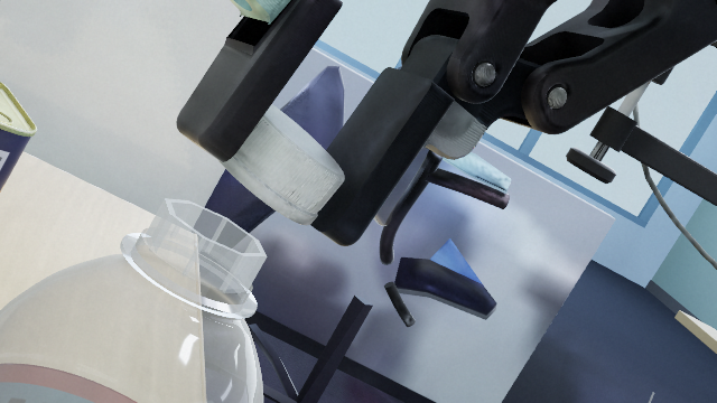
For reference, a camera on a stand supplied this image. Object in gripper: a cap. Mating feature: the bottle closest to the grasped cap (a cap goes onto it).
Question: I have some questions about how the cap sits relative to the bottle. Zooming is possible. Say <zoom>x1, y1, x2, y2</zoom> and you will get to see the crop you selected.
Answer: <zoom>80, 50, 360, 330</zoom>
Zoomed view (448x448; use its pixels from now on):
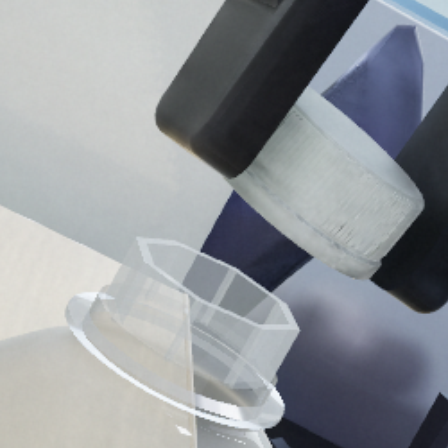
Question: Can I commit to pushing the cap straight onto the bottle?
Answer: Not yet. Swing the cap's top 12° left, pivoting on its leading end. Shift the cap 2 mm left and 3 mm closer to the camera. Then push it straight on.
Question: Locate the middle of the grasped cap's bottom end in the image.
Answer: (283, 204)
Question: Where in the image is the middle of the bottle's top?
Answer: (218, 283)
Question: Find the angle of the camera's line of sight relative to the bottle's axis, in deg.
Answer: 76
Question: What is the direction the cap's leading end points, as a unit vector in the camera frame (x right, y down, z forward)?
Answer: [-0.66, 0.74, 0.14]
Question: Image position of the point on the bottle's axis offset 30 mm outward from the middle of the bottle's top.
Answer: (332, 77)
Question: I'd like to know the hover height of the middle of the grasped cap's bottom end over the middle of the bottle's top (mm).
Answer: 12
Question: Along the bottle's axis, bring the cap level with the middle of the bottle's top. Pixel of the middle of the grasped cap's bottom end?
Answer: (237, 286)
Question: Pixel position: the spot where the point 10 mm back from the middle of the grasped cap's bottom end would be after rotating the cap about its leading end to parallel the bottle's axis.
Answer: (320, 137)
